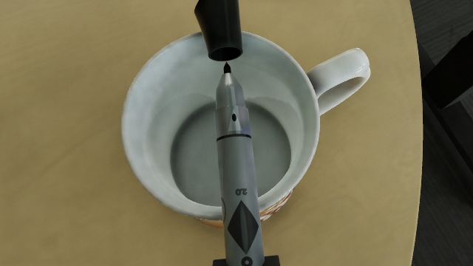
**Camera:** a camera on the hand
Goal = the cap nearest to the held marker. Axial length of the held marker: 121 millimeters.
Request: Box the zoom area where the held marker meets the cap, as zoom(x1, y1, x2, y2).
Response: zoom(180, 20, 280, 120)
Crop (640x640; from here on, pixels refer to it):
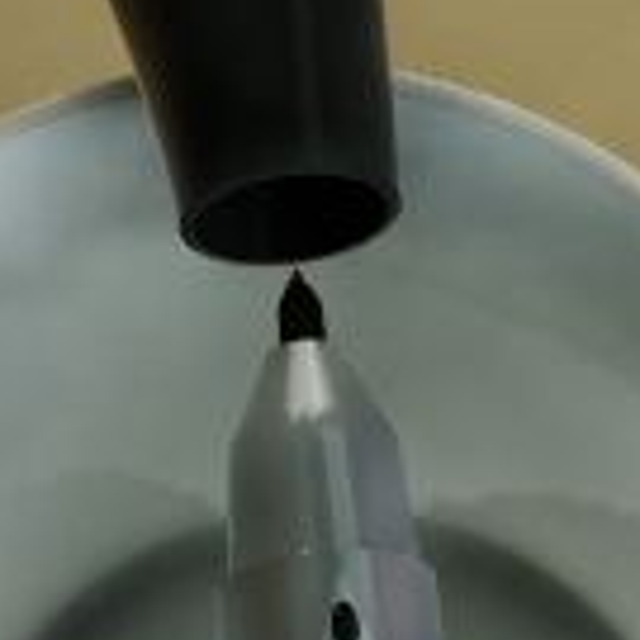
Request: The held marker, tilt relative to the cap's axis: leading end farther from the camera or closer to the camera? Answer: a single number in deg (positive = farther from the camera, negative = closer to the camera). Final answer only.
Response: 1.5
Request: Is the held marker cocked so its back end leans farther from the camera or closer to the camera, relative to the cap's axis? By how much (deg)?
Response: closer, 1.5 deg
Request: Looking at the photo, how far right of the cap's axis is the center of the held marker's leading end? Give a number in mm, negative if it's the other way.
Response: 0
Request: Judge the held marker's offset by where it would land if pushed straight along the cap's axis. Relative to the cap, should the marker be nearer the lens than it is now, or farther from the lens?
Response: Farther
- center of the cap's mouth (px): [290, 218]
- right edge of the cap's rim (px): [388, 207]
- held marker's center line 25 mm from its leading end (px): [327, 601]
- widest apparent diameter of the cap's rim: 195 px
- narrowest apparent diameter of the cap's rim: 84 px
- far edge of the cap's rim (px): [295, 260]
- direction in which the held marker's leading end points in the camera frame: [-0.09, -0.95, 0.28]
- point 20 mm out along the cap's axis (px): [320, 480]
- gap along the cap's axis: 5 mm
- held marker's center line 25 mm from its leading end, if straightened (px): [333, 603]
